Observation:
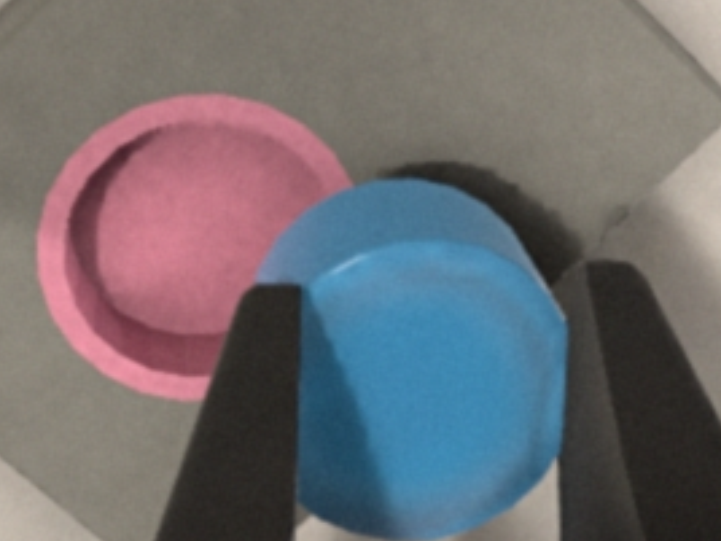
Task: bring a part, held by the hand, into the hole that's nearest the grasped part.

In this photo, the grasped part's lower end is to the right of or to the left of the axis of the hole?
Right

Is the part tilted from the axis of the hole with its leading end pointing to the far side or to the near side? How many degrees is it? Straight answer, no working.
Far side, 1°

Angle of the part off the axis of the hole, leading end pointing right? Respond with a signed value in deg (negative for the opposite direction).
-1

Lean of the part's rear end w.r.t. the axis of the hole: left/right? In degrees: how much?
Right, 1°

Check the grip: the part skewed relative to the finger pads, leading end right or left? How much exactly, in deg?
Left, 6°
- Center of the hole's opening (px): (202, 250)
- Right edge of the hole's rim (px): (338, 225)
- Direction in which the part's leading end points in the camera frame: [-0.11, -0.21, 0.97]
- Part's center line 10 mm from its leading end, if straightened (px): (412, 386)
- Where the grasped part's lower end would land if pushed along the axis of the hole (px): (366, 223)
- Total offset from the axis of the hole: 12 mm
